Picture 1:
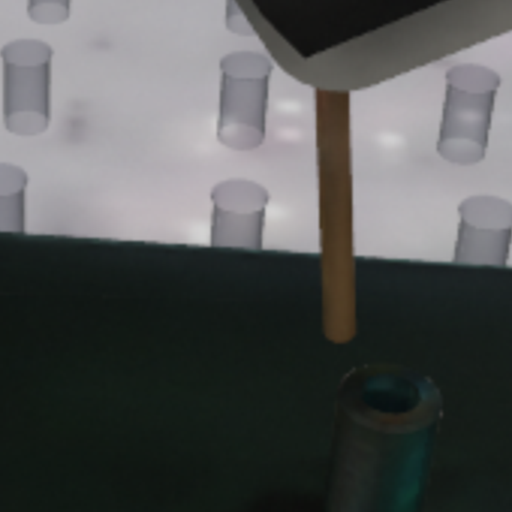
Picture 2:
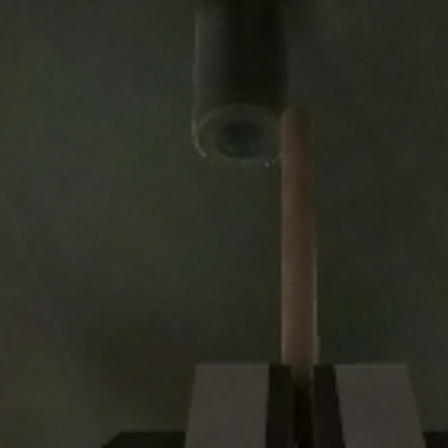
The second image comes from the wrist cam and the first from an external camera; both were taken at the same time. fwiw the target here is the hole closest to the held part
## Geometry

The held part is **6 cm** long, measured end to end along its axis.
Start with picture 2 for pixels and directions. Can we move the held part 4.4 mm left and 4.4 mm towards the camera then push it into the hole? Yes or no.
No. That move goes the wrong way. Swing the held part's back end 7° away from the camera, pivoting on its leading end. Move the held part 4.4 mm left and 4.4 mm away from the camera. Then guide it straight in.
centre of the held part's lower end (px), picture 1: (339, 334)
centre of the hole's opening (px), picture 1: (390, 393)
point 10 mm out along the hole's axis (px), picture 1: (405, 293)
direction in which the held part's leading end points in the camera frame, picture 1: [0.15, 0.80, 0.58]
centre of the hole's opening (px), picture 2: (242, 140)
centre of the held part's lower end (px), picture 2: (296, 116)
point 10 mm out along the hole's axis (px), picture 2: (242, 234)
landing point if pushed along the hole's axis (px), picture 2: (296, 102)
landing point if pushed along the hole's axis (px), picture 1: (338, 348)
